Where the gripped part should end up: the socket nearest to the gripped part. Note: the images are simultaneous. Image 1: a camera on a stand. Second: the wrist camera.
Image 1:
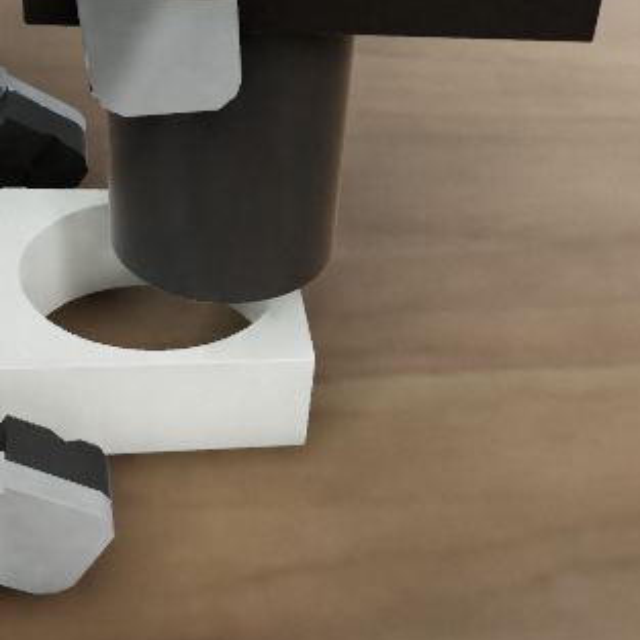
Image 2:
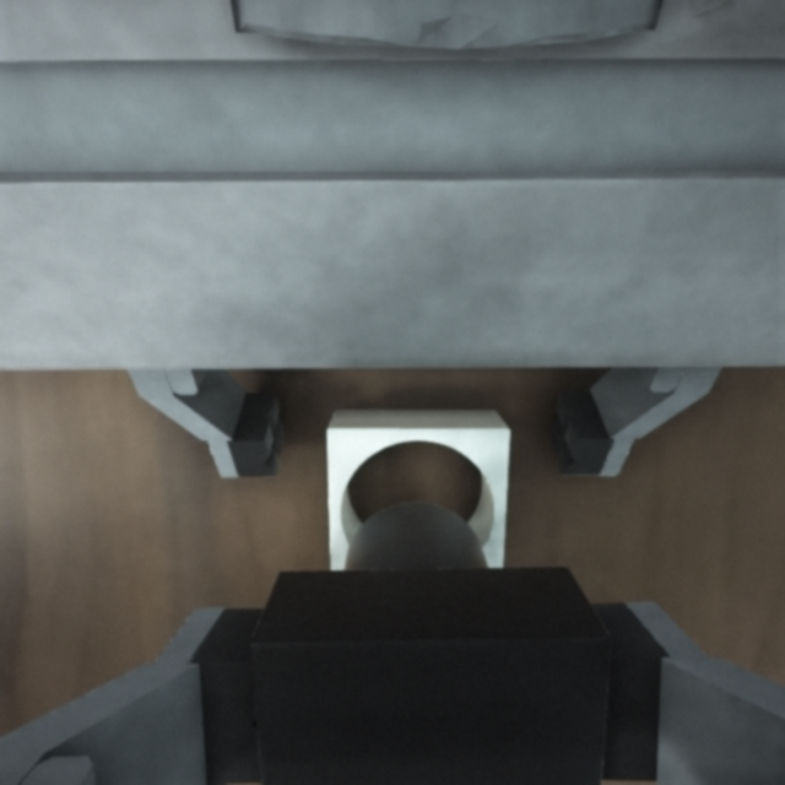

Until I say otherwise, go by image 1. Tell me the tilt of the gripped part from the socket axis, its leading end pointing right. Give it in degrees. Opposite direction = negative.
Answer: 1
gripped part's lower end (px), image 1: (224, 237)
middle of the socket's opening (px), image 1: (152, 270)
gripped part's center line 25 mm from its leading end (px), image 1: (229, 108)
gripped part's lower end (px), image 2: (415, 566)
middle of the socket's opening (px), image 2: (417, 513)
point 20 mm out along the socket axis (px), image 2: (421, 552)
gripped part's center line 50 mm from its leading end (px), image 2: (424, 723)
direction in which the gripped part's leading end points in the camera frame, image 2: [0.01, -0.20, 0.98]
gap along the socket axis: 8 mm
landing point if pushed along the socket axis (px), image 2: (413, 551)
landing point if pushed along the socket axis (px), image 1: (221, 273)
